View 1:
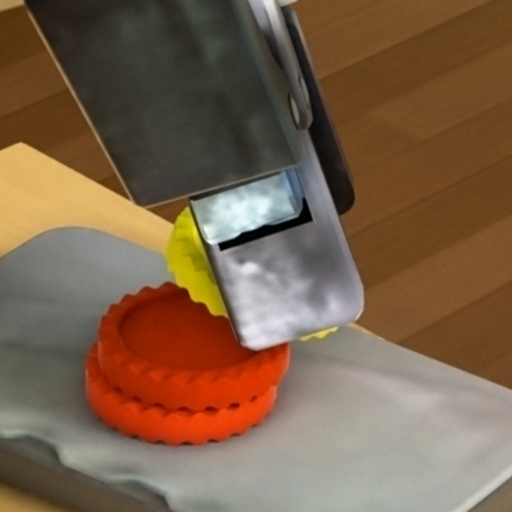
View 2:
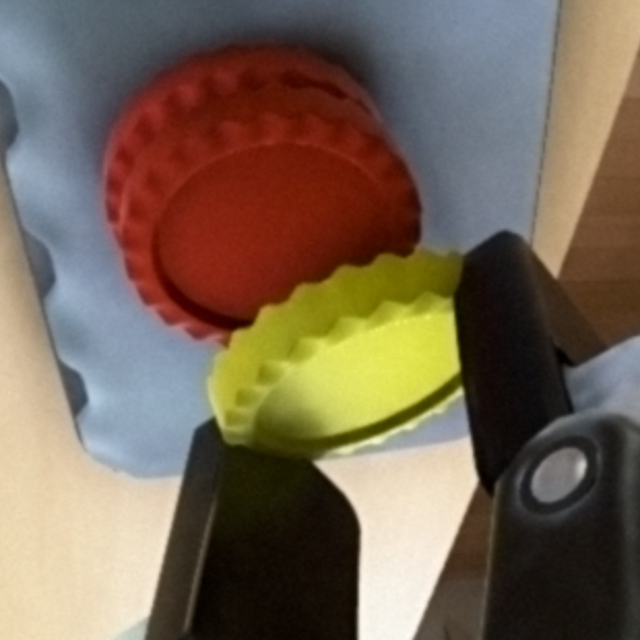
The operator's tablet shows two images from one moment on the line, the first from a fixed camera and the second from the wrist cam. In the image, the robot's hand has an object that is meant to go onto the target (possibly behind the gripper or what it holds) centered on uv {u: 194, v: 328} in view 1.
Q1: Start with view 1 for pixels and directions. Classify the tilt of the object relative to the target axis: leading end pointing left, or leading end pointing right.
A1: left

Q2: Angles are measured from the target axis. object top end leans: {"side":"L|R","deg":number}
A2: {"side":"R","deg":19.4}

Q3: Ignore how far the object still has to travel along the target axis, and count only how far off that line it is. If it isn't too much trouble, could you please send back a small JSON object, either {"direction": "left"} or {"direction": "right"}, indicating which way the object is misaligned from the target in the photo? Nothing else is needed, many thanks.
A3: {"direction": "right"}

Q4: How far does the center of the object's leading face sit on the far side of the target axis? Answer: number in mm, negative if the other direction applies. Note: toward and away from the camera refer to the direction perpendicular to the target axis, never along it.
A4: 1

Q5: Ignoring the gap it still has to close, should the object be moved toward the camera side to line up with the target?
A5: Yes
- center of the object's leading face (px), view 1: [254, 283]
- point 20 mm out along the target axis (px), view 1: [195, 224]
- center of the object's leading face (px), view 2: [352, 340]
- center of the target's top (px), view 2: [274, 245]
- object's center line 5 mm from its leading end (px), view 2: [370, 381]
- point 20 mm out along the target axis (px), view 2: [303, 386]
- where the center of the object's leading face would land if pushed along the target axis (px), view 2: [339, 287]
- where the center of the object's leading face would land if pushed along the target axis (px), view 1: [253, 325]
